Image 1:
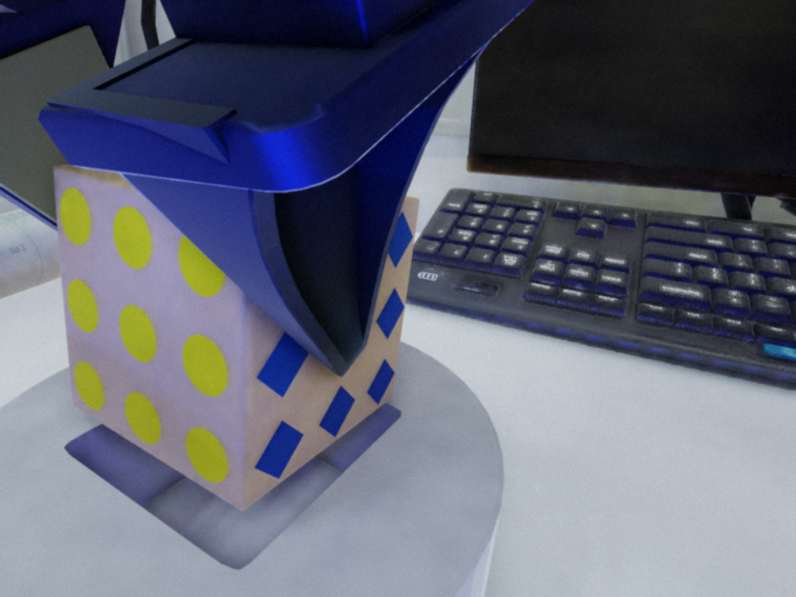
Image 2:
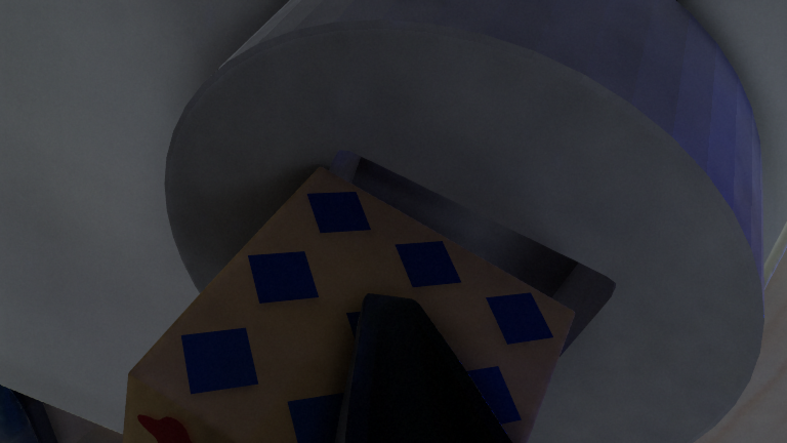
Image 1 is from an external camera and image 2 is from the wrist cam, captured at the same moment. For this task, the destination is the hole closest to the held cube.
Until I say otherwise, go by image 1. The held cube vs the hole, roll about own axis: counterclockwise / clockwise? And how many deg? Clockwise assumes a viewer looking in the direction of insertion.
0.6 degrees counterclockwise
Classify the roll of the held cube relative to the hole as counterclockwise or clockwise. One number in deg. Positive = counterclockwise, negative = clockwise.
0.6
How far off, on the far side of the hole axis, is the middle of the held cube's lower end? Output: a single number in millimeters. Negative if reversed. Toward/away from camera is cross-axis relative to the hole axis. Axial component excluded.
4.3
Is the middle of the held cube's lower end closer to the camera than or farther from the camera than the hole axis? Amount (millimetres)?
4.3 mm farther
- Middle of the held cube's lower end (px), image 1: (246, 404)
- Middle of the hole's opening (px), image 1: (246, 427)
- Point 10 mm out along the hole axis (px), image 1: (243, 394)
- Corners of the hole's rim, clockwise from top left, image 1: (57, 446), (250, 346), (406, 410), (238, 576)
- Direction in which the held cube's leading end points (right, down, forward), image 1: [-0.12, 0.94, 0.33]
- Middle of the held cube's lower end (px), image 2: (405, 317)
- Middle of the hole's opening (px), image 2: (428, 302)
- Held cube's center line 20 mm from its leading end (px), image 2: (363, 384)
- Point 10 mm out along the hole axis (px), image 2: (413, 336)
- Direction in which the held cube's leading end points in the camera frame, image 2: [0.42, -0.57, 0.70]
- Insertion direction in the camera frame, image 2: [0.34, -0.63, 0.70]
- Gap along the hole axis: 4.1 mm
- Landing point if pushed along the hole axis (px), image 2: (411, 303)
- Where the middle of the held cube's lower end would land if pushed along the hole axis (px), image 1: (247, 416)
